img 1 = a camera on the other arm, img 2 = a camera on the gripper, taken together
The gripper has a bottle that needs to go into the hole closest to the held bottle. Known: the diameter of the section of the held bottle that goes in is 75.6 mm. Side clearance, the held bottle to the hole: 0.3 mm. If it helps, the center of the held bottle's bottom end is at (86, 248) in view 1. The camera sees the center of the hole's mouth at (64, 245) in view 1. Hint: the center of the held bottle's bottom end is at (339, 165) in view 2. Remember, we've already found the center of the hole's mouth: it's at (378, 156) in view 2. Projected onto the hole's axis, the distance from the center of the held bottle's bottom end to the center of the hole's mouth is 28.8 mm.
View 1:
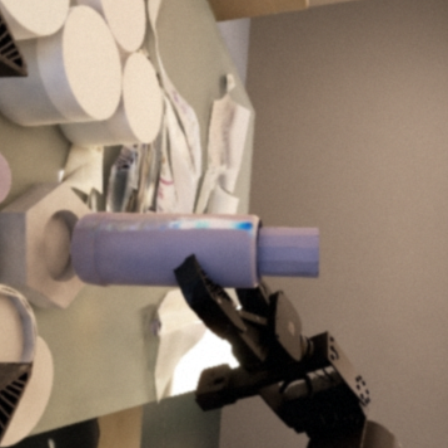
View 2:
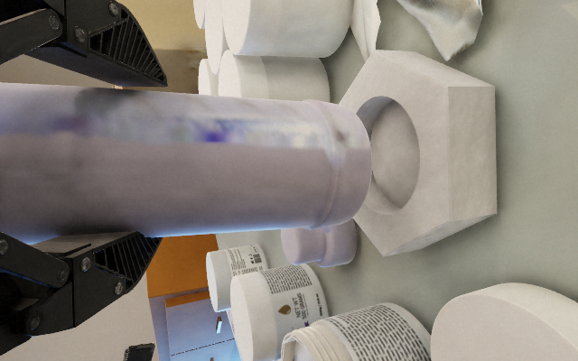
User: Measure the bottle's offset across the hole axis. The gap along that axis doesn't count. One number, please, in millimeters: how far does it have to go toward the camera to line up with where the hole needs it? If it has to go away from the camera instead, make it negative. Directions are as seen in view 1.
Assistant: -2.8 mm

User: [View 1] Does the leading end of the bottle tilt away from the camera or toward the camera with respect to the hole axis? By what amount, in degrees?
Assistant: 5.3 degrees toward

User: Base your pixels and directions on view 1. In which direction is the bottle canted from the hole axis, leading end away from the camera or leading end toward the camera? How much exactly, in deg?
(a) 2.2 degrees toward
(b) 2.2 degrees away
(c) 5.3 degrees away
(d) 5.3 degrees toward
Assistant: d

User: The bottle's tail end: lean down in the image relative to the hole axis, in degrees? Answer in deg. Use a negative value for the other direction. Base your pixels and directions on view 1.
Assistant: -0.6
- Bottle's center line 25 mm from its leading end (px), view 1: (108, 248)
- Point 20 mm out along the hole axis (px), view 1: (80, 246)
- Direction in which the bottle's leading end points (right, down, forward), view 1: [-0.97, 0.00, 0.25]
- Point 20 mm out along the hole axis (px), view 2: (351, 158)
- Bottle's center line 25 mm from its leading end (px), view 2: (303, 165)
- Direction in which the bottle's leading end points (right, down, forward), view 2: [0.91, -0.02, 0.41]
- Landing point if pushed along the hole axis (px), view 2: (378, 161)
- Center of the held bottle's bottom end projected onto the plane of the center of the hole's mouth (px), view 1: (63, 247)
